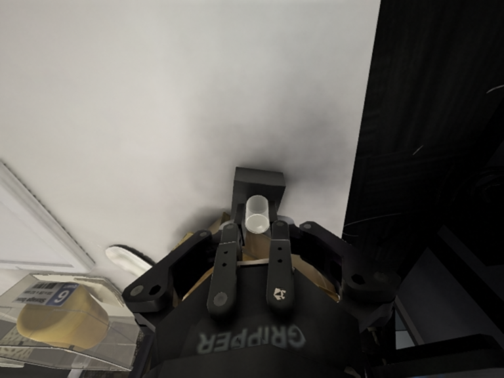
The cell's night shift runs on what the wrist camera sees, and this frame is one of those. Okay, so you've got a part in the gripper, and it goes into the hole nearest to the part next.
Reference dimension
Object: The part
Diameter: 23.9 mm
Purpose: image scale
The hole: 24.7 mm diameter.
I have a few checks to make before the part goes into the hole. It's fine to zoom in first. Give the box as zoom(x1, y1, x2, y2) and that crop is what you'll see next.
zoom(210, 160, 310, 260)
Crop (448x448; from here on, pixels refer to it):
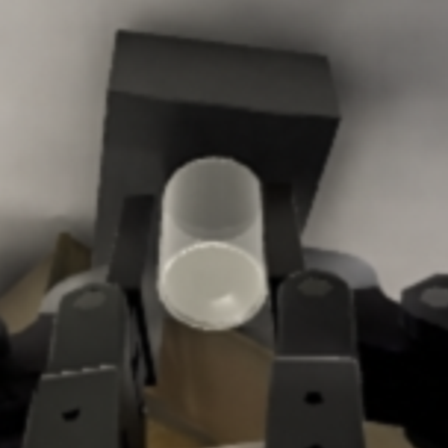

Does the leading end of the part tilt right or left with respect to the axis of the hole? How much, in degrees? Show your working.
Leading end at x=213, y=202
30 mm back along its center line: x=212, y=278
If it were straight, that would be at x=215, y=304
The difference has a component of 2.5 px left
At about 4.91 px/mm, that's 2.5 / 4.91 = 0.5 mm
Its rear end leans asin(0.5 / 30) = 1° that way, so its leading end points right
Final answer: Right, 1 degree

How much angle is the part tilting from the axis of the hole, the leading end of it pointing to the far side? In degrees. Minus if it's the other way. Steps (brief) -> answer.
If it were straight, the part would be seen about 45° from end-on
It's seen about 31° from end-on
Its rear end leans 45 - 31 = 14° to the near side, so its leading end points to the far side
Final answer: 14

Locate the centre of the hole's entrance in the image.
x=214, y=193

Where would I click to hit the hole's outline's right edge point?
x=265, y=193

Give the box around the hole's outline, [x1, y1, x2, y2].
[163, 155, 265, 229]

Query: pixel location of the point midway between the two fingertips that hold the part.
x=213, y=230

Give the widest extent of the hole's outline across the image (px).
102 px

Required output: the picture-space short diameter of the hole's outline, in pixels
73 px

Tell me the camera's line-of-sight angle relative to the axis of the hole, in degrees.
44 degrees

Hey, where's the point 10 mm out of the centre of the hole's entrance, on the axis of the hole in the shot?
x=214, y=223

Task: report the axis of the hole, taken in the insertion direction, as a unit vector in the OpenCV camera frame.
[0.01, -0.63, 0.77]

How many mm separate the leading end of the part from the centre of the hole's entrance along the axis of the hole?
4.8 mm

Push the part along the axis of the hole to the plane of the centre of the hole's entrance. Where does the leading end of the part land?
x=213, y=188
